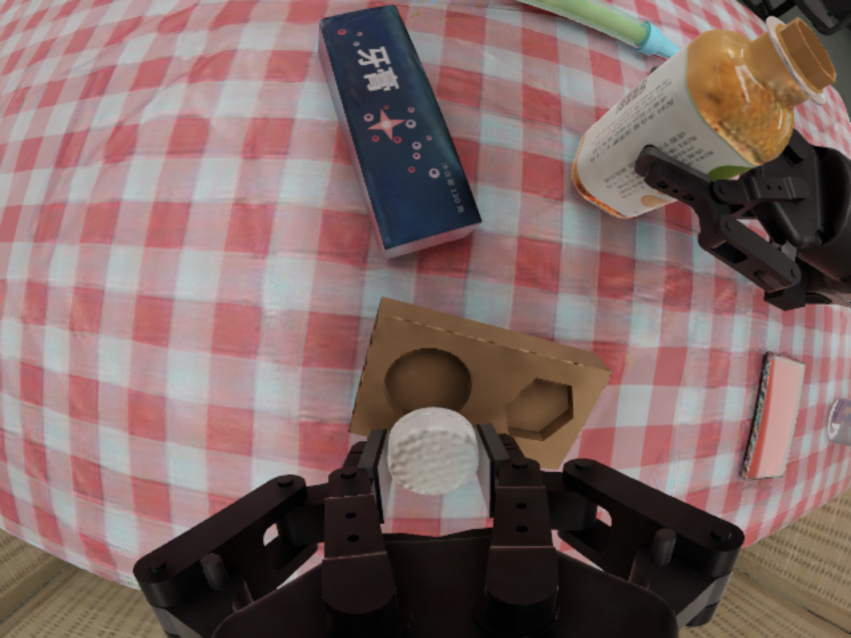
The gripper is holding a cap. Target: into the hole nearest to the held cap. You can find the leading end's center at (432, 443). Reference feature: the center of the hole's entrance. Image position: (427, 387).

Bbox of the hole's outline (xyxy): [383, 348, 471, 423]
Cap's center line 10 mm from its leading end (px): (433, 459)
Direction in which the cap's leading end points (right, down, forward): [-0.02, -0.34, 0.94]
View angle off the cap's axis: 38°
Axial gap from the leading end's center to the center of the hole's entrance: 20.9 mm
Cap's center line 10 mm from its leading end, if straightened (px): (433, 459)
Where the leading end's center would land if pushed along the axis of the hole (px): (429, 413)

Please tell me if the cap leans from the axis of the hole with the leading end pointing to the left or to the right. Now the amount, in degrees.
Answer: Right, 1°

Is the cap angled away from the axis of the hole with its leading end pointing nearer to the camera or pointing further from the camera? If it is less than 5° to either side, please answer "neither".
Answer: neither

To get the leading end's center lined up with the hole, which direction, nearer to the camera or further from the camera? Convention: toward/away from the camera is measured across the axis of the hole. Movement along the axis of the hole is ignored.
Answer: Nearer
